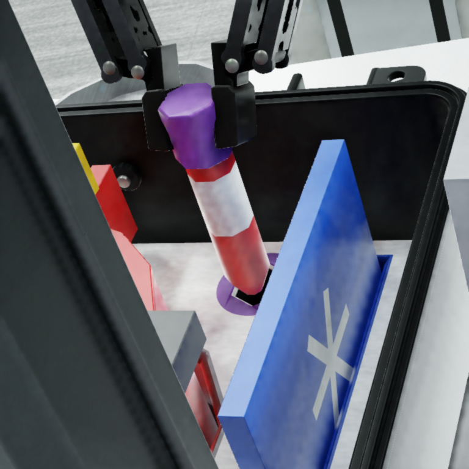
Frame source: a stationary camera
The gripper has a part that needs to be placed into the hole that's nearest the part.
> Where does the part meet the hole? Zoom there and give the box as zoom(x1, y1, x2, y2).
zoom(130, 140, 360, 370)
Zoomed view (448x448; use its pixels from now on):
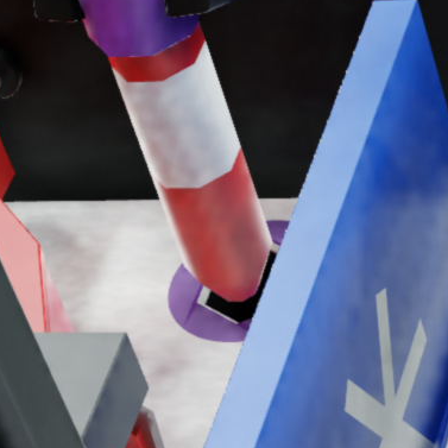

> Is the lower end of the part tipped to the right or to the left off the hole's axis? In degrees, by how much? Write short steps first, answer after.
Lower end at [240, 289]
50 mm back along its center line: [167, 80]
If it were straight, that would be at [164, 80]
The difference has a component of 2.9 px to the right
At about 5.8 px/mm, that's 2.9 / 5.8 = 0.5 mm
Its rear end leans asin(0.5 / 50) = 1° that way, so its lower end points to the left
Answer: left, 1°

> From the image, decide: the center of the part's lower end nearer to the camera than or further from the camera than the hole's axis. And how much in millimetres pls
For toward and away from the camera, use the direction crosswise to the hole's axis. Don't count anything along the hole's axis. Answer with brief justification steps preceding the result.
Lower end at [240, 289], hole at [252, 279]
Gap along the axis ≈ 2.9 mm
Pushed straight in, it lands at [245, 301]
Its miss has a component of 17.6 px nearer to the camera
Scale that way ≈ 3.47 px/mm
Offset = 17.6 / 3.47 = 5.1 mm
Answer: nearer, 5.1 mm
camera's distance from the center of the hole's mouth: 47.3 cm
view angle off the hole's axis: 50°
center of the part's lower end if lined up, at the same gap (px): [248, 268]
